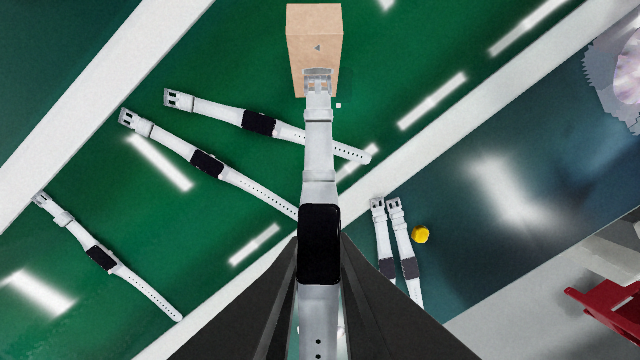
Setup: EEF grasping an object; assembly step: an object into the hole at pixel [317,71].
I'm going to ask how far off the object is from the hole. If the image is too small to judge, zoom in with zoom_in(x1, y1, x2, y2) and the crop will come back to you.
zoom_in(220, 0, 410, 190)
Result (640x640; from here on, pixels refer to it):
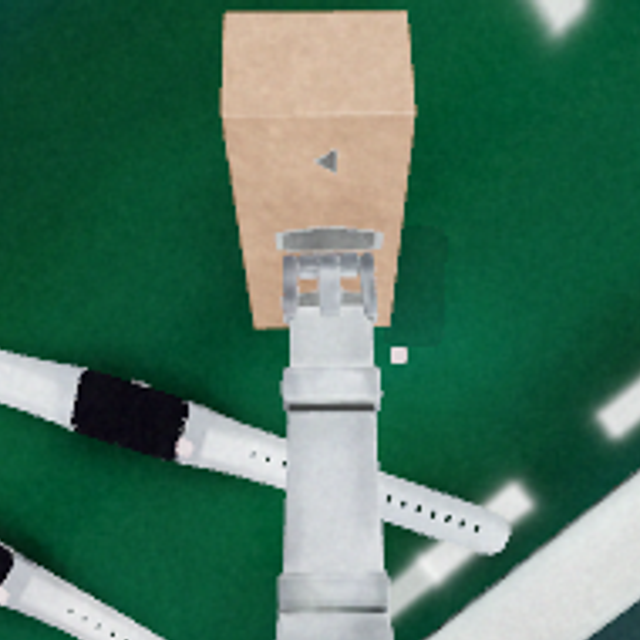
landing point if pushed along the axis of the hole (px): (327, 190)
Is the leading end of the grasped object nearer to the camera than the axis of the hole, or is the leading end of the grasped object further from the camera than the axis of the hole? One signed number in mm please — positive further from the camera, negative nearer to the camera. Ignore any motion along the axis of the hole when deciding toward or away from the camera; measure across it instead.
-13.7
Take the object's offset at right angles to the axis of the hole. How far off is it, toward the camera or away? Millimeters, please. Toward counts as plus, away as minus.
+13.7 mm
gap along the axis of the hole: 18.9 mm
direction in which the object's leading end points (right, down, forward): [0.00, -0.95, 0.31]
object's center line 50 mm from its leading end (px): (327, 449)
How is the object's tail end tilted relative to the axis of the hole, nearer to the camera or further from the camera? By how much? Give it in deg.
0°
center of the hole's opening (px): (329, 239)
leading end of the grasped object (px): (329, 254)
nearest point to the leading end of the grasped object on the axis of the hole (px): (330, 299)
